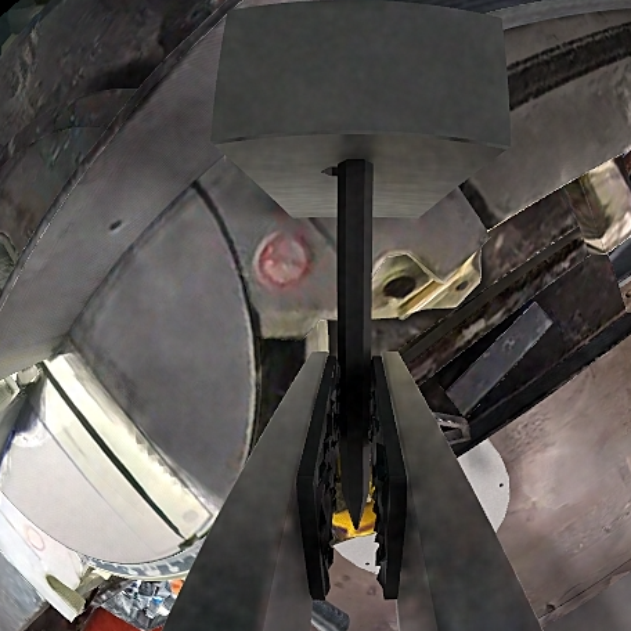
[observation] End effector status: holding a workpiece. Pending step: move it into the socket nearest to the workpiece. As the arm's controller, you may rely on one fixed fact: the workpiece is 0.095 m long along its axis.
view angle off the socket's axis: 74°
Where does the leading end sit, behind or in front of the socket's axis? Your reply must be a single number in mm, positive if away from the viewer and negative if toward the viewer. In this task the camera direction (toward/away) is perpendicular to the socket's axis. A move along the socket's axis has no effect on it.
-8.9
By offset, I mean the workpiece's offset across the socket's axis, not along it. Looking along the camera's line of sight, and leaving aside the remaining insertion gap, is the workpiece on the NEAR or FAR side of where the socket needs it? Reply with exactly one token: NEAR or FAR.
NEAR
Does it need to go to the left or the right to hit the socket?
left
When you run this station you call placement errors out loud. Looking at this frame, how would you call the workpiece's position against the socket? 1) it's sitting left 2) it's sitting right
2
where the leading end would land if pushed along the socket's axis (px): (355, 161)
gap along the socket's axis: 0.3 mm
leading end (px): (355, 162)
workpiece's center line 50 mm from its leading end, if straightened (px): (353, 378)
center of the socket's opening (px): (341, 171)
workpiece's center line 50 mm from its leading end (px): (354, 376)
